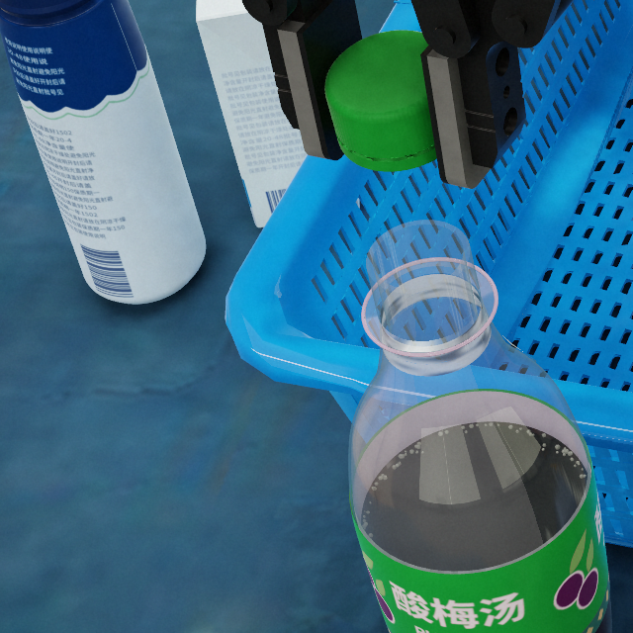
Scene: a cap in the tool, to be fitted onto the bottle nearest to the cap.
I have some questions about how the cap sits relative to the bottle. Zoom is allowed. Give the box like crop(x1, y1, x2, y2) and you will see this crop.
crop(260, 0, 630, 370)
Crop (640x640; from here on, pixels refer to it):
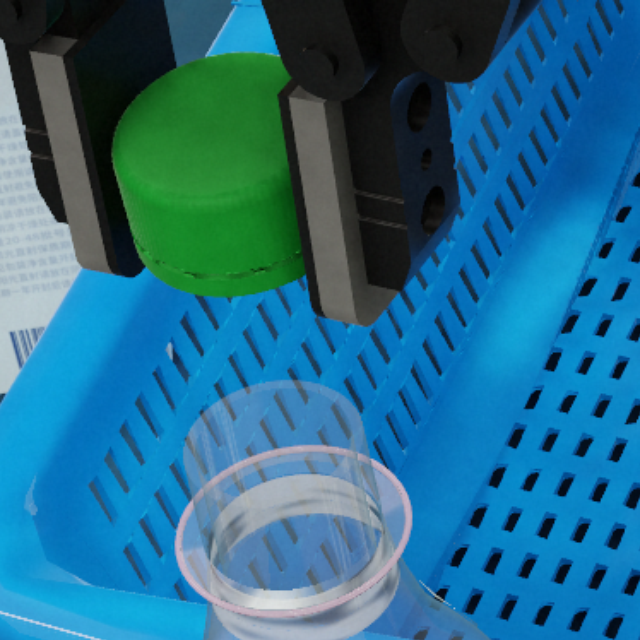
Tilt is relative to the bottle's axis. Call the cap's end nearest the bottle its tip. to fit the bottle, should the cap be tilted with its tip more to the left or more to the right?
left
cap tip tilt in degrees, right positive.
3
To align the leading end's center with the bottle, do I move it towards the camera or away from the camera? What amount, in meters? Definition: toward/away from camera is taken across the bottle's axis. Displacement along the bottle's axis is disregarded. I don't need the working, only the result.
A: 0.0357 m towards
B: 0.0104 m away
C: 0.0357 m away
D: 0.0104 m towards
D
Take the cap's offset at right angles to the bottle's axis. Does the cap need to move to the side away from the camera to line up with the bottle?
No
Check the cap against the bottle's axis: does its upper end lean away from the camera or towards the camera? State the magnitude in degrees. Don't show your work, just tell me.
2° towards
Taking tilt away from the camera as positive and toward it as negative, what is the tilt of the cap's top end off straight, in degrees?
-2°
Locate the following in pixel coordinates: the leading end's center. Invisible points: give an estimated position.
(247, 215)
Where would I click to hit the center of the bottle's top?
(272, 443)
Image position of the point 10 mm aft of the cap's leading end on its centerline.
(231, 161)
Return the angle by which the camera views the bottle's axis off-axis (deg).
47
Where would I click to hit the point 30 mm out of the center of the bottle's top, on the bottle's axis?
(234, 278)
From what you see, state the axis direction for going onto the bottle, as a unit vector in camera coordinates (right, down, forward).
[0.19, 0.70, 0.69]
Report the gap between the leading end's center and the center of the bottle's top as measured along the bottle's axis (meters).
0.0313
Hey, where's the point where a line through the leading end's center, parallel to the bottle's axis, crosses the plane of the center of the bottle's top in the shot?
(286, 387)
